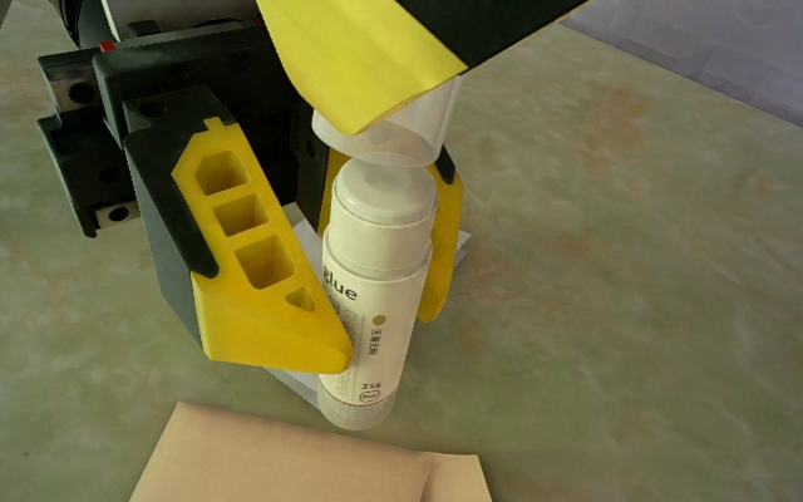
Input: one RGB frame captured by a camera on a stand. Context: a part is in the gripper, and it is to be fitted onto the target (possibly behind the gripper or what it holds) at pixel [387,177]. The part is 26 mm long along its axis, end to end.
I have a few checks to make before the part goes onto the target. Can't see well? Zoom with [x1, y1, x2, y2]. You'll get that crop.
[250, 60, 500, 310]
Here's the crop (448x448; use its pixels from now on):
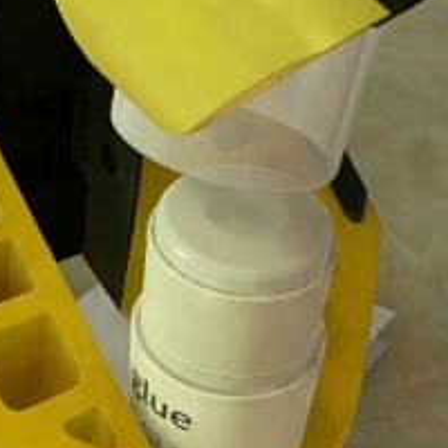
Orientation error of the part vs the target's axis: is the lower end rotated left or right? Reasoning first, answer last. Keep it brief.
Lower end at (225, 140)
10 mm back along its center line: (248, 52)
If it were straight, that would be at (235, 59)
The difference has a component of 11.6 px right
At about 9.68 px/mm, that's 11.6 / 9.68 = 1.2 mm
Its top leans asin(1.2 / 10) = 7° that way, so its lower end points left
Answer: Left
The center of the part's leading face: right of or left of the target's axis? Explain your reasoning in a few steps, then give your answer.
Lower end at (225, 140), target at (246, 210)
Gap along the axis ≈ 7.9 mm
Pushed straight on, it lands at (219, 197)
Its miss has a component of 28.3 px left
Scale that way ≈ 8.67 px/mm
Offset = 28.3 / 8.67 = 3.3 mm
Answer: Left
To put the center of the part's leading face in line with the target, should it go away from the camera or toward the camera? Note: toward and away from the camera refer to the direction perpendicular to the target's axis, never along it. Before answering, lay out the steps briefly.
Lower end at (225, 140), target at (246, 210)
Gap along the axis ≈ 7.9 mm
Pushed straight on, it lands at (219, 197)
Its miss has a component of 9.0 px away from the camera
Scale that way ≈ 5.45 px/mm
Offset = 9.0 / 5.45 = 1.7 mm
Answer: Toward
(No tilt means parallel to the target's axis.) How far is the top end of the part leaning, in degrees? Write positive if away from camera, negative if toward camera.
+14°
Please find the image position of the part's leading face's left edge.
(112, 111)
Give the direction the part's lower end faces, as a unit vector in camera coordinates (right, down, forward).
[-0.25, 0.81, 0.52]
